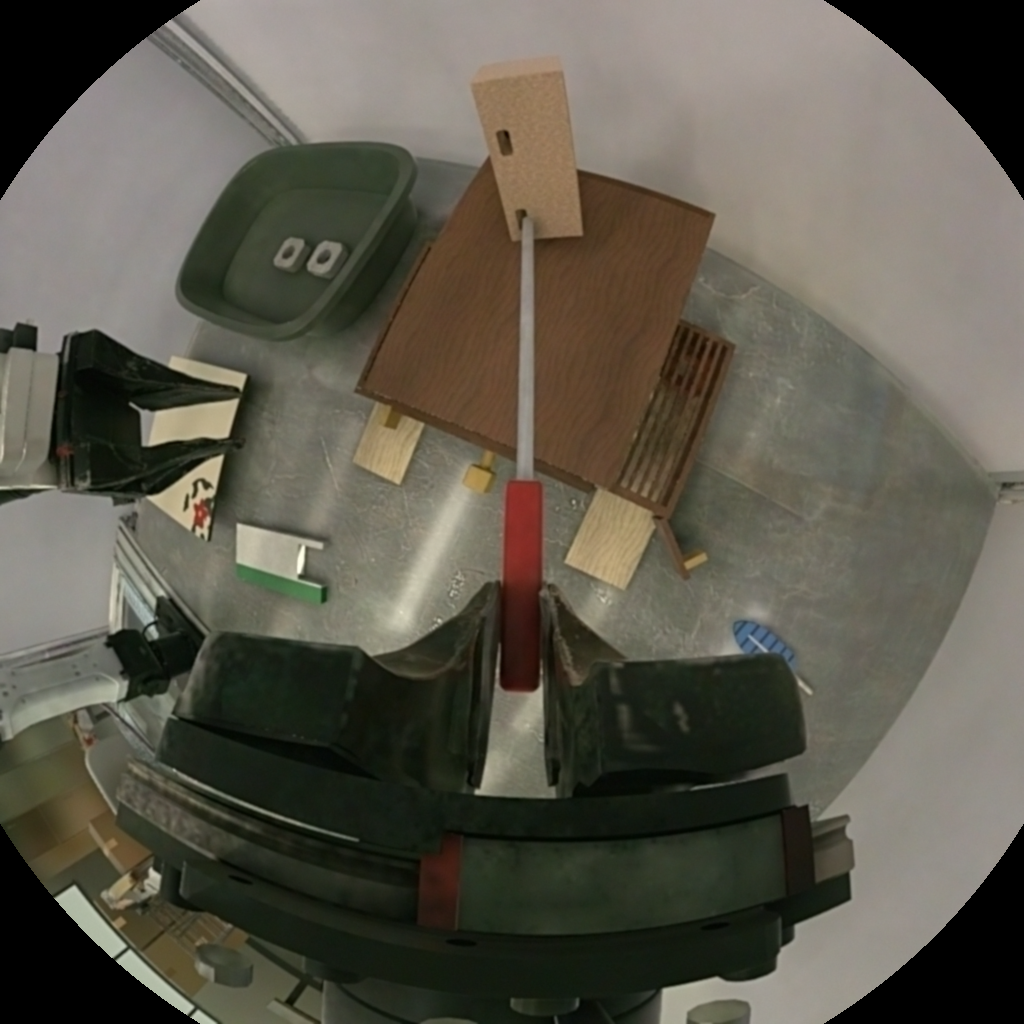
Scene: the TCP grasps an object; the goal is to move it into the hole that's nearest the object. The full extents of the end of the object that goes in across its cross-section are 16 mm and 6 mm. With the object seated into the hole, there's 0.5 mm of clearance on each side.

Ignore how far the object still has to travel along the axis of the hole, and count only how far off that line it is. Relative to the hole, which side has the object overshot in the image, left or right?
Right
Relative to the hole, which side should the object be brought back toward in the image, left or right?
Left
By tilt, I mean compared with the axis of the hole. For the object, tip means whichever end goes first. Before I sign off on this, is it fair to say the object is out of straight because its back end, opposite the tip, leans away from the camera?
Yes
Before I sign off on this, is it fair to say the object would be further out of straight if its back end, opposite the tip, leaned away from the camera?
Yes
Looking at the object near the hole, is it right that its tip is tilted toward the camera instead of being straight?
Yes
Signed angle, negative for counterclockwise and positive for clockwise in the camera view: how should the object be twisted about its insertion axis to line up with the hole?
-9°
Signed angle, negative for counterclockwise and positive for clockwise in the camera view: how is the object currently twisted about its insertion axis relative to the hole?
9°
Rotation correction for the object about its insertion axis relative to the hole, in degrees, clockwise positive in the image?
-9
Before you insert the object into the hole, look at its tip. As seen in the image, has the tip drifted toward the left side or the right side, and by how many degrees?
The left side, 2 degrees
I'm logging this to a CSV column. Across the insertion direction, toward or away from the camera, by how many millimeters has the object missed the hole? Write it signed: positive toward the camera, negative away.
-2.0
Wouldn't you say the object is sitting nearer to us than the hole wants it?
No
